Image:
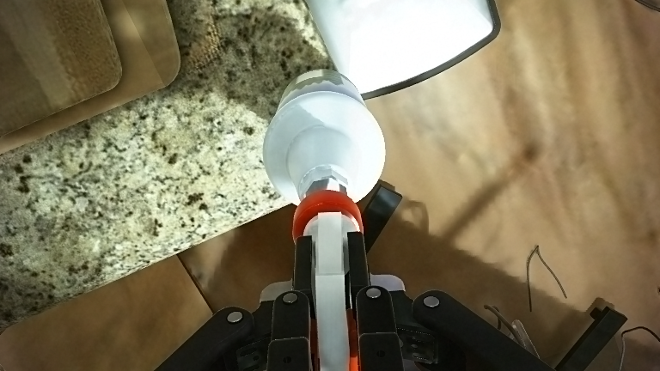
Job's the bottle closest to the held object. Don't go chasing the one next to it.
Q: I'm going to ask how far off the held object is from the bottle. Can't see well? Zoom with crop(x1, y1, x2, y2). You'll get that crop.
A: crop(200, 140, 430, 370)
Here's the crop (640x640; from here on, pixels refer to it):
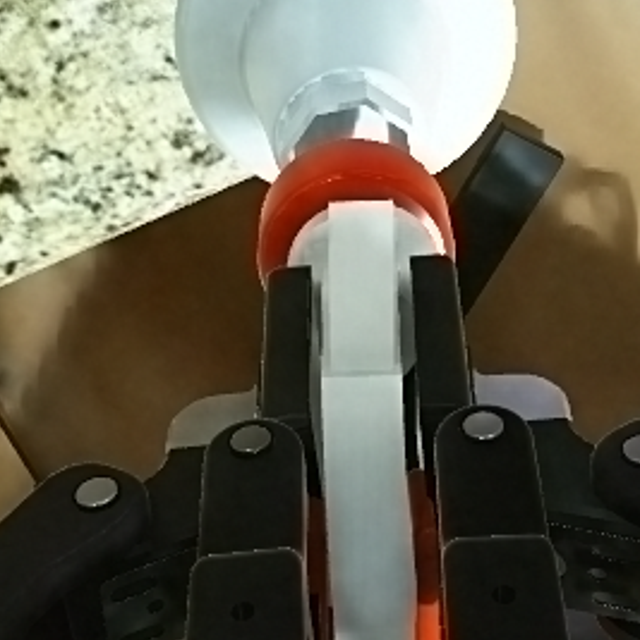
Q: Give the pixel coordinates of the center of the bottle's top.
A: (352, 165)
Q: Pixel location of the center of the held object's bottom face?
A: (354, 226)
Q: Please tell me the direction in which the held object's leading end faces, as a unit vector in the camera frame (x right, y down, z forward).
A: [-0.03, -0.35, 0.94]
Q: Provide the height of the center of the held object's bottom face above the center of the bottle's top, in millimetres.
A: 24 mm
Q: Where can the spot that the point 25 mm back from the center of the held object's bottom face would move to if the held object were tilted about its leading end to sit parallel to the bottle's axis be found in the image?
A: (358, 288)
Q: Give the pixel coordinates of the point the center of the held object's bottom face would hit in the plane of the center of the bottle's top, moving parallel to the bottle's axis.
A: (352, 176)
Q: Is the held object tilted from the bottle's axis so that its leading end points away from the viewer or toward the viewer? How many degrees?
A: toward, 1°
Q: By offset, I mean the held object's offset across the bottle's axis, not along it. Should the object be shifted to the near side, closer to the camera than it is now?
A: Yes
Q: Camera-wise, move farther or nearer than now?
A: Nearer
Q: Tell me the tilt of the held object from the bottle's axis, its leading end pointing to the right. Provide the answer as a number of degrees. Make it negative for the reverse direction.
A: 0
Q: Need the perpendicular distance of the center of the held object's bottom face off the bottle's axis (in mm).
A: 2 mm
